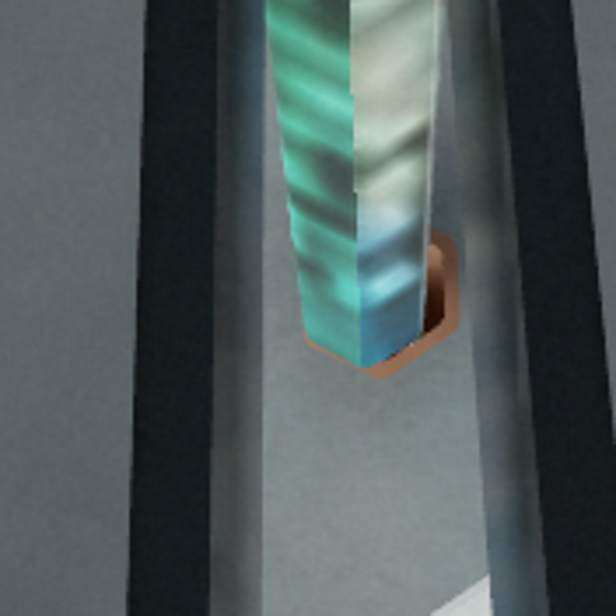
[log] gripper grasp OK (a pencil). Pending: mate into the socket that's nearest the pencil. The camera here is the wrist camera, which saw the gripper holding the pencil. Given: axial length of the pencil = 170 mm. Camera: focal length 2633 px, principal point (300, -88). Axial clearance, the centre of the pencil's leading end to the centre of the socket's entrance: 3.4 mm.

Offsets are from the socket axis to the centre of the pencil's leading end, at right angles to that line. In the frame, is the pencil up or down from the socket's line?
It's down from the line in the frame.

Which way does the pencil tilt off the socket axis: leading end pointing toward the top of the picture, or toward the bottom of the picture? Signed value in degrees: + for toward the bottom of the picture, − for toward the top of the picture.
-7

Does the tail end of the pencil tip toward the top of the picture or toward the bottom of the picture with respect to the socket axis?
down

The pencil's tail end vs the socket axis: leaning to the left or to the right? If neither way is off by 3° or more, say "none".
right
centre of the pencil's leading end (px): (363, 305)
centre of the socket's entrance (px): (380, 291)
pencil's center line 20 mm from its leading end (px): (360, 214)
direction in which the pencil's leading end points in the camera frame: [0.03, 0.37, 0.93]
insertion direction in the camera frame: [0.28, 0.46, 0.84]
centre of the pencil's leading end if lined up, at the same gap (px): (365, 271)
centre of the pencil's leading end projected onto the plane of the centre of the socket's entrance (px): (378, 324)
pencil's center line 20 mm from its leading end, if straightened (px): (260, 172)
